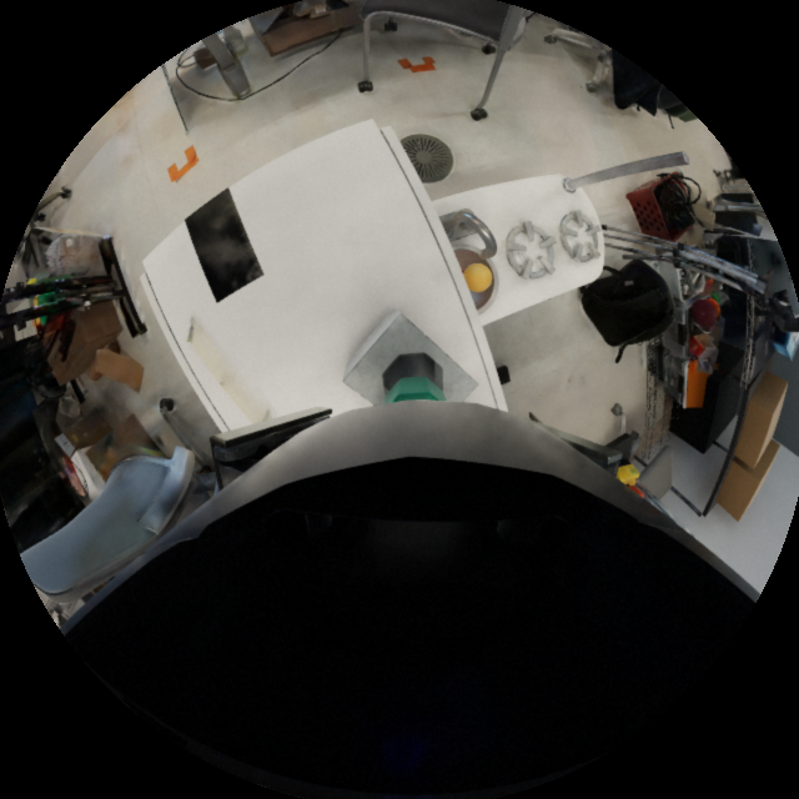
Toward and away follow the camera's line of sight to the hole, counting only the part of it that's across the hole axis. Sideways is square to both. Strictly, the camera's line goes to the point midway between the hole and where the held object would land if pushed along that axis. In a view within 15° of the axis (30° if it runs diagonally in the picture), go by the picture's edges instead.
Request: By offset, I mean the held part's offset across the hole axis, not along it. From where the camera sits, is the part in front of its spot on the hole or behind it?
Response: behind
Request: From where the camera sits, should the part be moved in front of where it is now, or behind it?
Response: in front
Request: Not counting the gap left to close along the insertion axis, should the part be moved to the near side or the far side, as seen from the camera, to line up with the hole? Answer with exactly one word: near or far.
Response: near
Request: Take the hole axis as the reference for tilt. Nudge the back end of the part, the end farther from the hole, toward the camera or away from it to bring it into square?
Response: Away from it
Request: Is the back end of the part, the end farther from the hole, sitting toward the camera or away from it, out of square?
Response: Toward the camera
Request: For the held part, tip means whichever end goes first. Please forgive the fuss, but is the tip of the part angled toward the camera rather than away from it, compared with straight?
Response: No
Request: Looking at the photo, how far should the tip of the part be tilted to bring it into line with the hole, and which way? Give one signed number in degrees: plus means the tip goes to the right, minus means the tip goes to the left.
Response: -5°
